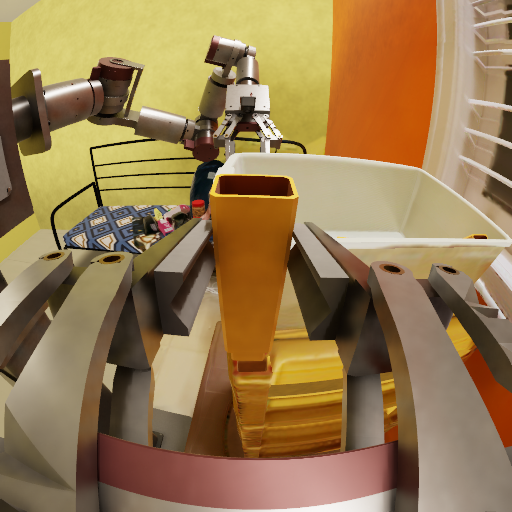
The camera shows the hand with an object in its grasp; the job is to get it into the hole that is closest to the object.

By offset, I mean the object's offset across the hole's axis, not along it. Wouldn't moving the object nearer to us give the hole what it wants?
No
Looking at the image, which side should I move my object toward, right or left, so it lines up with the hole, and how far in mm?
Right, 3.8 mm
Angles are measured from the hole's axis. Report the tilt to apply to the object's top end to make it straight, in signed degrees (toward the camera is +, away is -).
-7°
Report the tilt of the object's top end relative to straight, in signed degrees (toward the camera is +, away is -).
+7°
